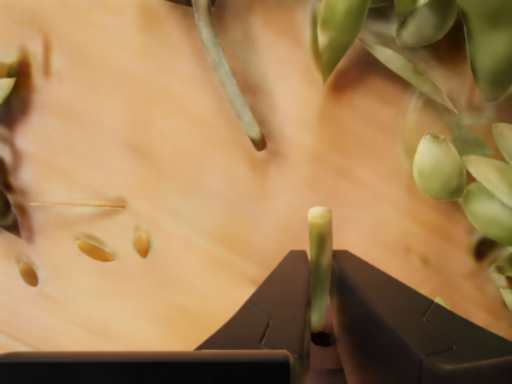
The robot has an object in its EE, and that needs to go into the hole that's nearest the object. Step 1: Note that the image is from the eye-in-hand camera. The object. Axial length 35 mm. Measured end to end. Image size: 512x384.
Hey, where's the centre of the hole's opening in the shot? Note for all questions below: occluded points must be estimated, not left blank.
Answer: (323, 339)
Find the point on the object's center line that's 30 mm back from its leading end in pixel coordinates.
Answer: (319, 229)
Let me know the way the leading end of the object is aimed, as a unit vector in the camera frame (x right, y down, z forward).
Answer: [0.02, 0.86, 0.51]
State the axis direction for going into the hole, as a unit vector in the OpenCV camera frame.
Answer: [-0.04, 0.95, 0.30]
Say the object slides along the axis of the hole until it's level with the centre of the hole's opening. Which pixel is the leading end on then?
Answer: (313, 330)
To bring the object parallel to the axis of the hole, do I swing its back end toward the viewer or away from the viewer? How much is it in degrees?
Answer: away, 13°
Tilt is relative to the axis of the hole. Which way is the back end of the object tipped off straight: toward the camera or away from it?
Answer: The back end is tipped toward the camera.
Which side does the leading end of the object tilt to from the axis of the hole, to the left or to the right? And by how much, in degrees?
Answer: right, 1°
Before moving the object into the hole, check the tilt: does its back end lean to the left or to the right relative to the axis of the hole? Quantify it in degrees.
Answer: left, 1°
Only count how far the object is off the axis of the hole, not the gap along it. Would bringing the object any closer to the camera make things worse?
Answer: No
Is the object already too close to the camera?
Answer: No
